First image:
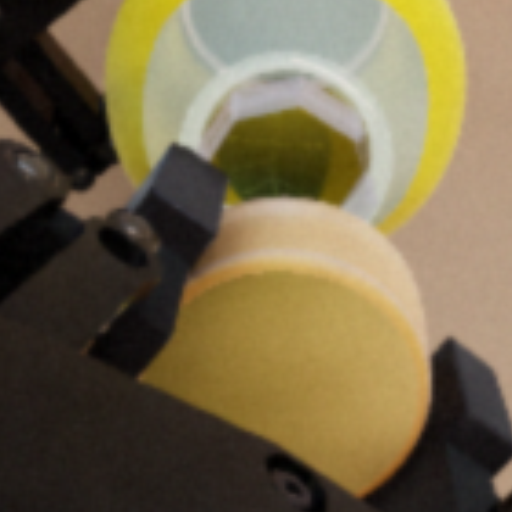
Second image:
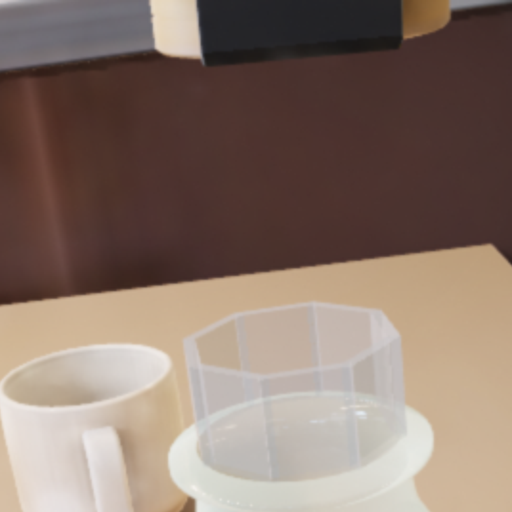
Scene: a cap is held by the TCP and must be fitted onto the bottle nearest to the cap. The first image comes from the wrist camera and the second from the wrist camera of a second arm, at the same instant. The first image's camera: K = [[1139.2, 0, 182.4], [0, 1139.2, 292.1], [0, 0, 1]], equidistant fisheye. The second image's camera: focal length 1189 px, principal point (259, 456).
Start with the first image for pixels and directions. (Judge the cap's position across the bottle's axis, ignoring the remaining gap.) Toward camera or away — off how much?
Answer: 6 mm away from the camera.
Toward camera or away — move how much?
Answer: 6 mm toward the camera.
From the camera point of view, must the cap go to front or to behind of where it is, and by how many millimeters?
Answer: To front, 6 mm
